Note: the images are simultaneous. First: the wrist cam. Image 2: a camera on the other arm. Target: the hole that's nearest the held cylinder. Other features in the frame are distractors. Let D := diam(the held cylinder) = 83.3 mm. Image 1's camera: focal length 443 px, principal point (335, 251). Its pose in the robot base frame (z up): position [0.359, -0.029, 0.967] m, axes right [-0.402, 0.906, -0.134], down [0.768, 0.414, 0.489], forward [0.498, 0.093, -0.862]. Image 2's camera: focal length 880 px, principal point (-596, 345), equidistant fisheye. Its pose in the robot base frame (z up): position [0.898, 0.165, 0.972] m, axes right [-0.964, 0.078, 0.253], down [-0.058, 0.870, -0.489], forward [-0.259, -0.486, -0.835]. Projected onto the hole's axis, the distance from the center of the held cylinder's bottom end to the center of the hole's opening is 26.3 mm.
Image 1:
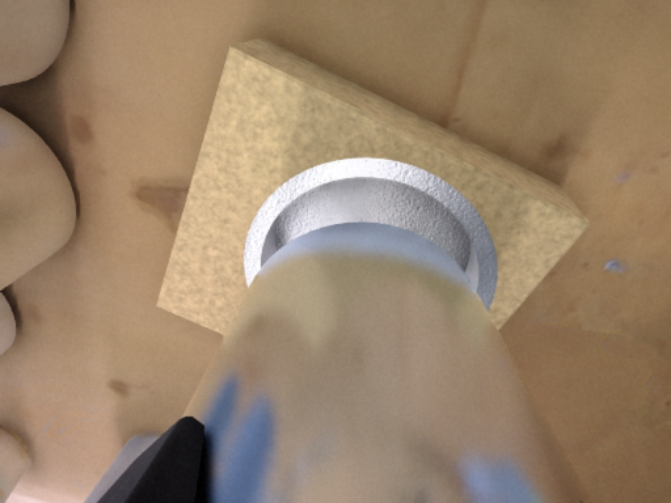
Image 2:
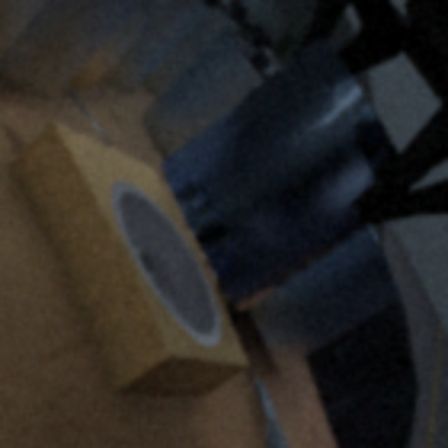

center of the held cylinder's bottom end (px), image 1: (360, 336)
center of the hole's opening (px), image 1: (366, 280)
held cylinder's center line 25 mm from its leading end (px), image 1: (360, 382)
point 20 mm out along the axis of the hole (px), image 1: (361, 311)
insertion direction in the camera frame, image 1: [0.13, -0.49, 0.86]
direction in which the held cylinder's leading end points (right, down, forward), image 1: [0.05, -0.37, 0.93]
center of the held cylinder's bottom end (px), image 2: (204, 234)
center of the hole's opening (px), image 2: (169, 260)
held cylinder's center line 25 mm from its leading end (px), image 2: (242, 208)
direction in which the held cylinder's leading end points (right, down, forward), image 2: [-0.41, 0.45, 0.79]
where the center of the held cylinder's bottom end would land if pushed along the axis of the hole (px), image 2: (167, 264)
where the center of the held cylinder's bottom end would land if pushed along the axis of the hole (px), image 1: (365, 293)

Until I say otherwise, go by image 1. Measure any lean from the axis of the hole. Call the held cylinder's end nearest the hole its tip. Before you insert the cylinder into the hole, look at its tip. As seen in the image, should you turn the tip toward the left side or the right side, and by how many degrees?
The right side, 4 degrees

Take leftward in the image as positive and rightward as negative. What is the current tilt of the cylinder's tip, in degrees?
4°

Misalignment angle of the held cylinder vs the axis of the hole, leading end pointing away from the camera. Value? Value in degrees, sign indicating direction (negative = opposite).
+8

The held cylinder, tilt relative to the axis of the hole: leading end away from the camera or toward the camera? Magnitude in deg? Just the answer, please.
8° away

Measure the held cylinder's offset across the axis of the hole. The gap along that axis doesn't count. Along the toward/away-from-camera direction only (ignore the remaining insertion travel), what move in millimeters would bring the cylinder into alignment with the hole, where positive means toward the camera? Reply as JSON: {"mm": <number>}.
{"mm": 6}
